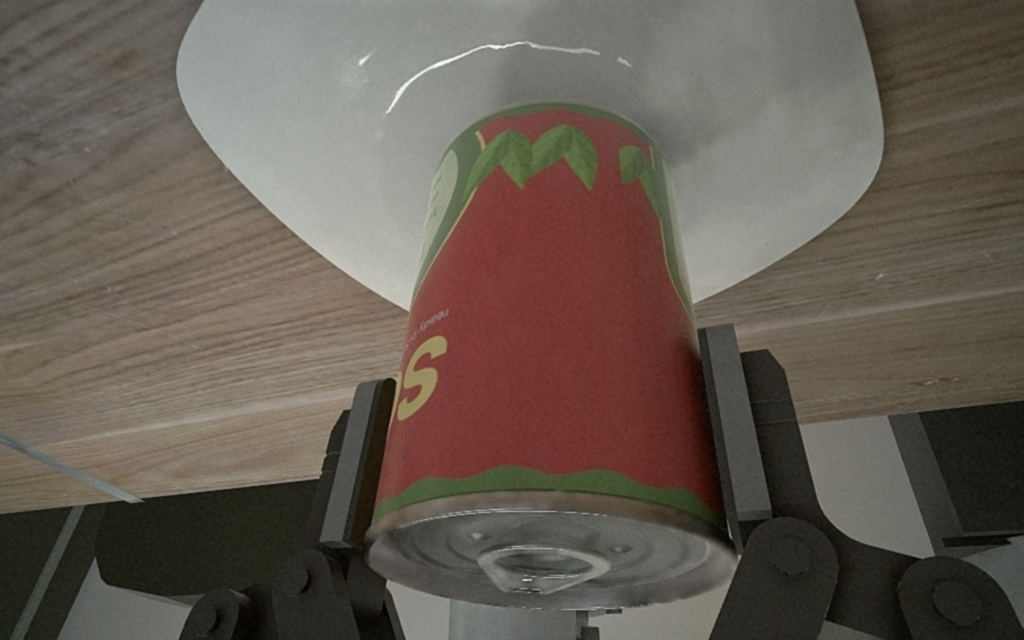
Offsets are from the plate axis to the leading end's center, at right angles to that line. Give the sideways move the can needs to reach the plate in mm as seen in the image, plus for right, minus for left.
-6.4 mm

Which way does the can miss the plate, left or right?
right

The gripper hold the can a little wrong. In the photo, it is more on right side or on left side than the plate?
Right side

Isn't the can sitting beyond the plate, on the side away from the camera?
No

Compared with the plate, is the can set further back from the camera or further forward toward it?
Further forward
